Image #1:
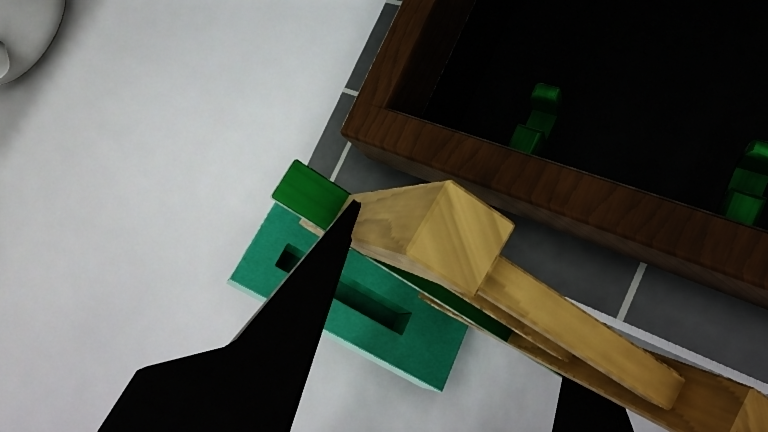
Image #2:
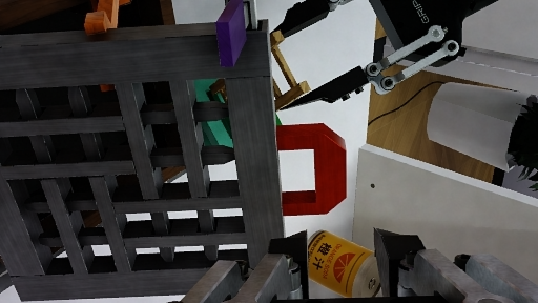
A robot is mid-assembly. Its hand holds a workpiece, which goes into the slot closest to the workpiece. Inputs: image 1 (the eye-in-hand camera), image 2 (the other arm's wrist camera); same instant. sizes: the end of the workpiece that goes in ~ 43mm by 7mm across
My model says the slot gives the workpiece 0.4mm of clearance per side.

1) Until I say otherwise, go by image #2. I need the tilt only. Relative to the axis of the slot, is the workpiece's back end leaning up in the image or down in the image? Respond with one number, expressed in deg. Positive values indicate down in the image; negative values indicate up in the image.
-8
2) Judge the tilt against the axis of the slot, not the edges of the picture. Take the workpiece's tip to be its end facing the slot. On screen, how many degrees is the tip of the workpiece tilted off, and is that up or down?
8°, down
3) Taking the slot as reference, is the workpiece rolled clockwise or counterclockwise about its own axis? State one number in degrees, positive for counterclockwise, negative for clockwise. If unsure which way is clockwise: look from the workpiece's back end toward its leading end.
-1
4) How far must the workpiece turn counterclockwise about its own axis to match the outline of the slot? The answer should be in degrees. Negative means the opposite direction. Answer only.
+1
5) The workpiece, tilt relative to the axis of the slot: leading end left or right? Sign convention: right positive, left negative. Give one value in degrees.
-11
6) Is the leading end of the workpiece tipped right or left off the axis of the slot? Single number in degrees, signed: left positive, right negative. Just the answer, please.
+11
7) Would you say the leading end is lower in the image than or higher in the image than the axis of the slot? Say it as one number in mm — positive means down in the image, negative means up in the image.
+5.3
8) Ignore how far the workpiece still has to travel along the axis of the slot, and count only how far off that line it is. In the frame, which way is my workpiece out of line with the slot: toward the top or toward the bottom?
bottom
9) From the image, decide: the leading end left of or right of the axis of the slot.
left
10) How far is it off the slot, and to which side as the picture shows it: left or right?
4.5 mm to the left
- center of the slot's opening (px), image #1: (346,290)
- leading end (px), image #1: (378,256)
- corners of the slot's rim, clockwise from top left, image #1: (287,242), (412,312), (402,335), (274,265)
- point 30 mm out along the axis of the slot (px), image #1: (381,281)
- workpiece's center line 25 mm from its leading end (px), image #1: (406,266)
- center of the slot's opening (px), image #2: (222,113)
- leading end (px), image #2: (225,111)
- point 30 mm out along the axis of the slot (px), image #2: (233,103)
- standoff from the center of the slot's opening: 25.4 mm
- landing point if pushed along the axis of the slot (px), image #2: (216,119)
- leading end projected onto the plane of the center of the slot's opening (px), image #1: (349,267)
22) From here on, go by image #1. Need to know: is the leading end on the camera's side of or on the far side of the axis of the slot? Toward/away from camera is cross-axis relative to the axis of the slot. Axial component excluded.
far side
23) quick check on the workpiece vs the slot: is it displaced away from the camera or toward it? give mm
away from the camera, 3.1 mm
